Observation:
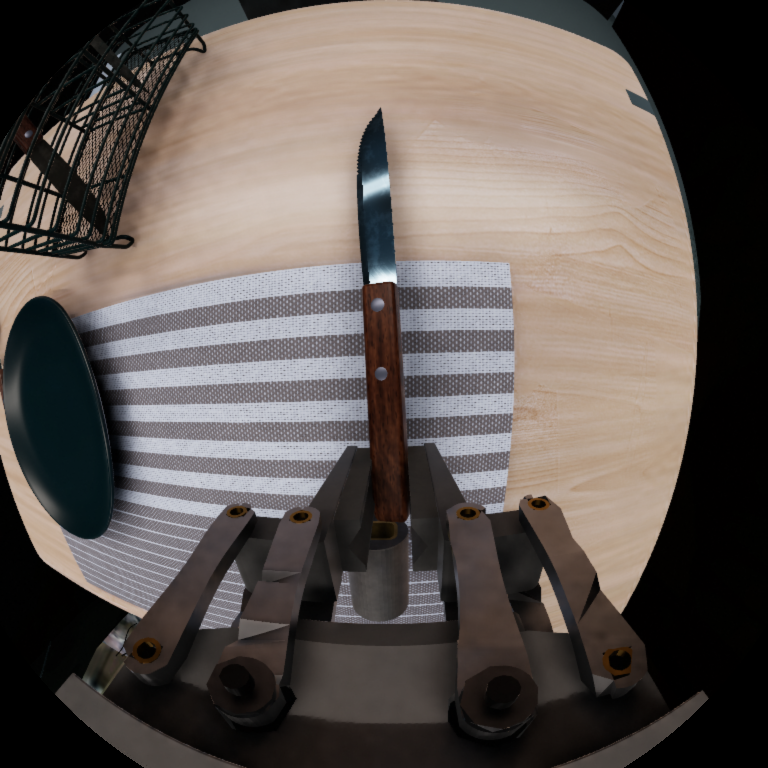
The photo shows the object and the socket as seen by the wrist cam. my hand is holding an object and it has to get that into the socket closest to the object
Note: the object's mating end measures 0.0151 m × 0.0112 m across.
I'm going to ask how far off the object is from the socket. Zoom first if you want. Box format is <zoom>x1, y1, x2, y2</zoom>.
<zoom>310, 380, 500, 570</zoom>
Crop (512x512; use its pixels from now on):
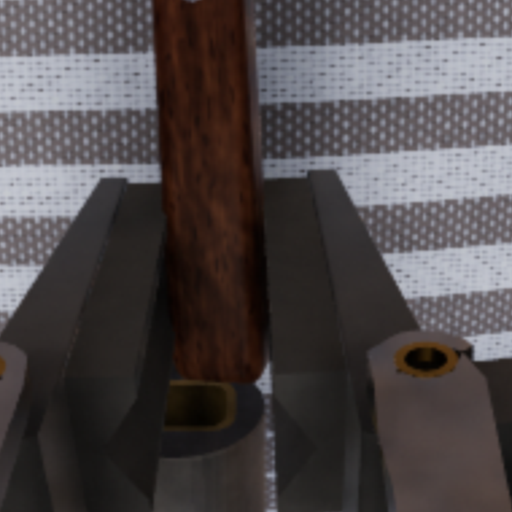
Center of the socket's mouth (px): (177, 404)
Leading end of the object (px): (223, 375)
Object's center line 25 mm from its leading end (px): (215, 229)
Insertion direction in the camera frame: [0.04, 0.99, 0.15]
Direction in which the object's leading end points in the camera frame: [0.05, 1.00, 0.01]
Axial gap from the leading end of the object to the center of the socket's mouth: 5.6 mm
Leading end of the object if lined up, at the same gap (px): (175, 377)
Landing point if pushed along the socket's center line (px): (223, 403)
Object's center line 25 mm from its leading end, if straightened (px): (218, 237)
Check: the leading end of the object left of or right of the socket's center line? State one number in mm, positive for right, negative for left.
+7.6
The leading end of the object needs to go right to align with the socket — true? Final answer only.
No
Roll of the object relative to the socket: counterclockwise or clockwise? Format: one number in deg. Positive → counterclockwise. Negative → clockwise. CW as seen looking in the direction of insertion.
-14
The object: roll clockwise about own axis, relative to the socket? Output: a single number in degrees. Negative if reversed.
+14
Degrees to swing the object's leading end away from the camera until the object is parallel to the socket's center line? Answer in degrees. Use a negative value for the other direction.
+8
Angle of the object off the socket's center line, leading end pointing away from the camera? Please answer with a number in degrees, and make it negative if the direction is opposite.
-8
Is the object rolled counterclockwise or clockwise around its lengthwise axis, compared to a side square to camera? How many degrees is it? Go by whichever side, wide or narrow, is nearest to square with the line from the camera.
16 degrees clockwise
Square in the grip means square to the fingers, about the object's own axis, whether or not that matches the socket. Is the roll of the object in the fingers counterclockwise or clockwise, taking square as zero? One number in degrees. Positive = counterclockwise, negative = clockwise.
-13
